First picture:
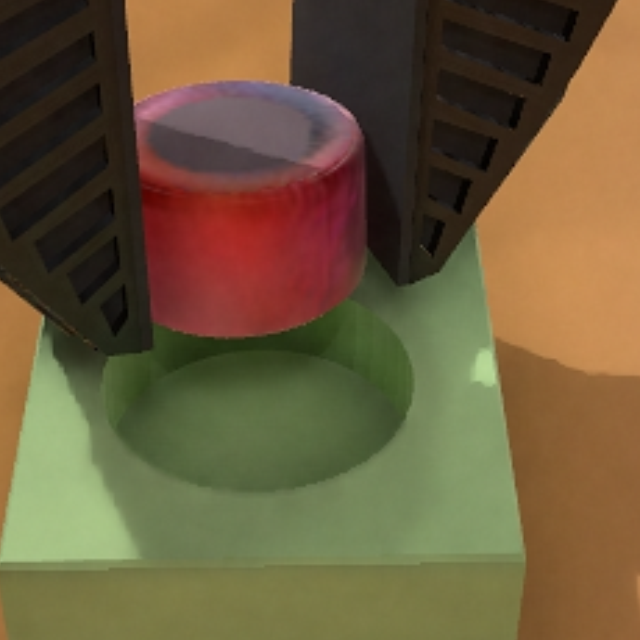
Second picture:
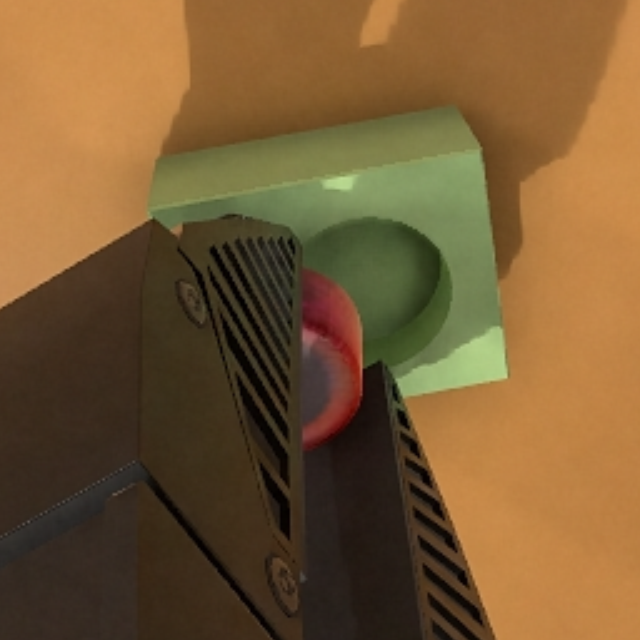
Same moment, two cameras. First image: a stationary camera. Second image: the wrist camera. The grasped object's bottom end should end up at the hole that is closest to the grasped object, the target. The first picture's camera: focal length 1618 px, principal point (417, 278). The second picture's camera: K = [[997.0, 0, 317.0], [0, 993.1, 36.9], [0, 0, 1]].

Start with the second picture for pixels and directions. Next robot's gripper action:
Tilt the grasped object's rear end 6° right, pivoting on its leading end. Move the grasped object 13.6 mm right and 2.4 mm towards the camera. Then push it straight in.
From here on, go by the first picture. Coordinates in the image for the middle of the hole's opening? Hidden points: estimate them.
(258, 378)
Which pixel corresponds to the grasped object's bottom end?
(238, 272)
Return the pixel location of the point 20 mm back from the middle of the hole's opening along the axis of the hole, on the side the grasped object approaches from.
(254, 200)
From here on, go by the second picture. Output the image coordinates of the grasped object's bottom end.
(285, 328)
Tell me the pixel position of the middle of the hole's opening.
(366, 296)
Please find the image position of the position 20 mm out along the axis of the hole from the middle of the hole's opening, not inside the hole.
(383, 370)
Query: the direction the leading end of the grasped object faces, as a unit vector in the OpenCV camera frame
[0.03, -0.32, 0.95]
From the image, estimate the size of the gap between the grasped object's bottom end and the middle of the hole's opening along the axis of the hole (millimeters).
1.3 mm
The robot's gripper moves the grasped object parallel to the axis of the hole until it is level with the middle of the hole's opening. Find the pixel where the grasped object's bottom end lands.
(284, 323)
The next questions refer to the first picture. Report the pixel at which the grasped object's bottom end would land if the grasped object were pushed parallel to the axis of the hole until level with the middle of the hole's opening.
(238, 283)
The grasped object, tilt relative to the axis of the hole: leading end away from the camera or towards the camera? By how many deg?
Towards, 6°
